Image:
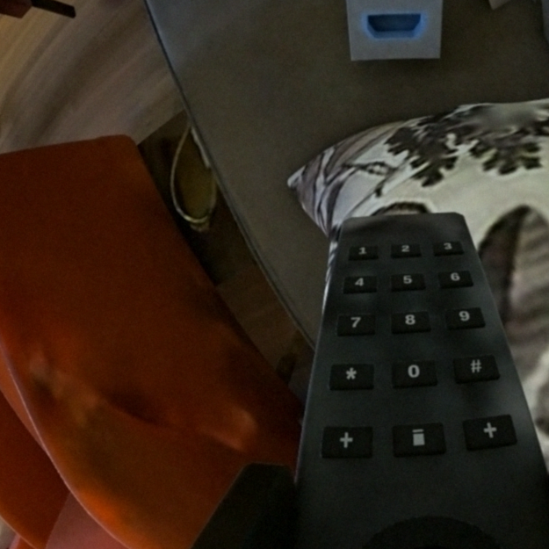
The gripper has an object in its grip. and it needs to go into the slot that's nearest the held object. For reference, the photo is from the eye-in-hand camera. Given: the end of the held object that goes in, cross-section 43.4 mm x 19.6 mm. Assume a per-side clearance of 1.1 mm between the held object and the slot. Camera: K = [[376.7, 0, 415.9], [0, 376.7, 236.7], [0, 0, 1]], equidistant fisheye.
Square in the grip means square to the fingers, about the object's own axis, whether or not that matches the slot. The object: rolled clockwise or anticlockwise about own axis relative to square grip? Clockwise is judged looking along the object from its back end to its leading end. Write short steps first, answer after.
Across its leading end, its midline runs from (346, 241) to (461, 235)
Square in the fingers, that would run from (347, 242) to (461, 233)
So it's rolled about 2° clockwise
Answer: clockwise

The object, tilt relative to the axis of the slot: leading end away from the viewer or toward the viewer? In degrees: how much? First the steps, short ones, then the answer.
If it were straight, the object would be seen about 50° from end-on
It's seen about 31° from end-on
Its back end leans 50 - 31 = 19° toward the viewer, so its leading end points away from the viewer
Answer: away, 19 degrees

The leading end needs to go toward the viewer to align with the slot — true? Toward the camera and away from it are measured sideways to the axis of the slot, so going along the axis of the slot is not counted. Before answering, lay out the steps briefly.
Leading end at (404, 238), slot at (394, 26)
Gap along the axis ≈ 221.8 mm
Pushed straight in, it lands at (394, 32)
Its miss has a component of 6.6 px away from the viewer
Scale that way ≈ 1.09 px/mm
Offset = 6.6 / 1.09 = 6.1 mm
Answer: yes

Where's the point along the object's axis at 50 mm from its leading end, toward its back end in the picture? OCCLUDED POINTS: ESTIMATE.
(412, 337)

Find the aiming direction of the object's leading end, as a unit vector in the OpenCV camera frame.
[-0.07, -0.51, 0.86]
